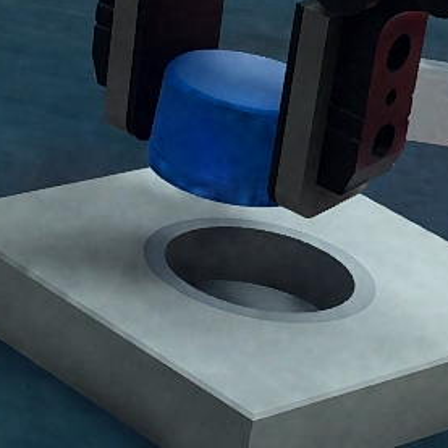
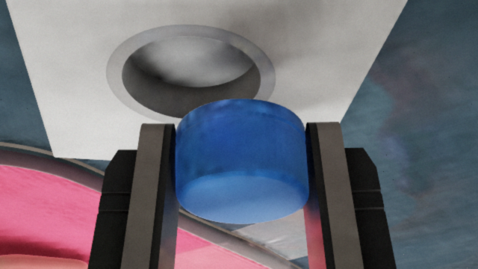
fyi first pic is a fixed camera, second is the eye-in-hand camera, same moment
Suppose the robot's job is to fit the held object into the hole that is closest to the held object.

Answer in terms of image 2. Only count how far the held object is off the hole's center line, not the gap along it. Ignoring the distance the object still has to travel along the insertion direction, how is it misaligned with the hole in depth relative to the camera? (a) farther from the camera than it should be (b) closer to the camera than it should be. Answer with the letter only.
a

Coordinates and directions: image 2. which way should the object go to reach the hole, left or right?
left
